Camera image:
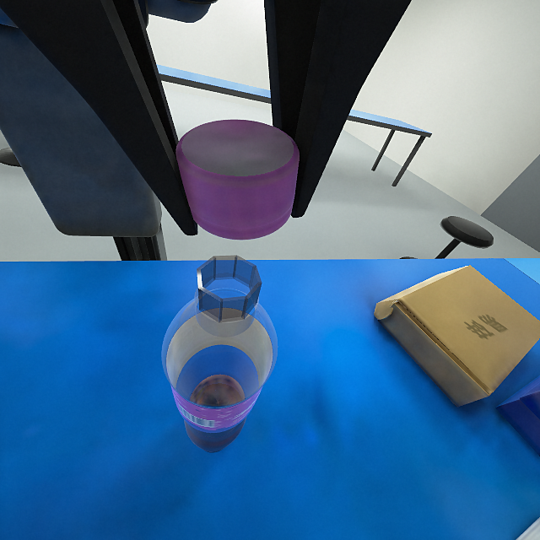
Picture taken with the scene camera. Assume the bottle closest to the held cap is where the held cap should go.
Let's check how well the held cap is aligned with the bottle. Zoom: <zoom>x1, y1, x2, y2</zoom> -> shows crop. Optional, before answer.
<zoom>130, 110, 380, 360</zoom>
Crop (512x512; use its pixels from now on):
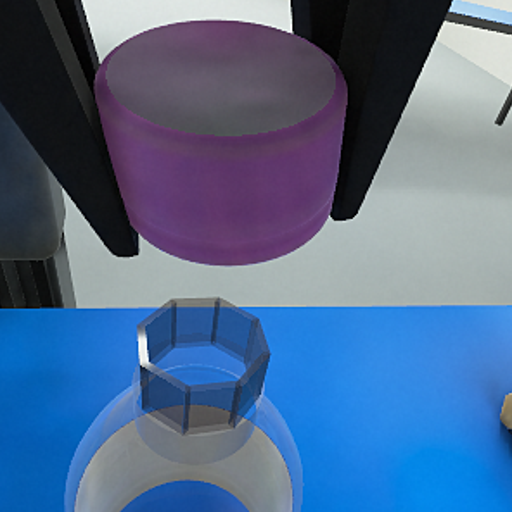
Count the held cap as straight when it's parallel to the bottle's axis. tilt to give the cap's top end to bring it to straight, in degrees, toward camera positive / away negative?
-11°
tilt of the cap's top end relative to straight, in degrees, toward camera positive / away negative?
+11°
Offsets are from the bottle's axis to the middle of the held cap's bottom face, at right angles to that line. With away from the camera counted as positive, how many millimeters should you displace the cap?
-3.3 mm
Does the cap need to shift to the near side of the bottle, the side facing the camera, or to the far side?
near
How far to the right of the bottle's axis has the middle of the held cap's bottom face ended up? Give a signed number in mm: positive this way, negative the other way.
1.5
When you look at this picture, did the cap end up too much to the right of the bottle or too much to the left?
right
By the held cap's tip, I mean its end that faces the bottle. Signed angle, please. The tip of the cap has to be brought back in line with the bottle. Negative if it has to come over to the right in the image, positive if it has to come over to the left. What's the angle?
8°
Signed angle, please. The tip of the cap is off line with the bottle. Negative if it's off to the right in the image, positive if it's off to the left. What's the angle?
-8°
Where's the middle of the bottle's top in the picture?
(204, 339)
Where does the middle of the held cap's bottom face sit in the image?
(229, 190)
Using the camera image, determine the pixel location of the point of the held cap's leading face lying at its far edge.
(232, 131)
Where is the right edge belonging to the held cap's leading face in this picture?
(332, 195)
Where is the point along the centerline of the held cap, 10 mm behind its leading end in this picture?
(226, 127)
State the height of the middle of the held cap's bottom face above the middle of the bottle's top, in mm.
28.5
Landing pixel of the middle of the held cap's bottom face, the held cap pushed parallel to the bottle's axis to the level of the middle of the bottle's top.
(213, 327)
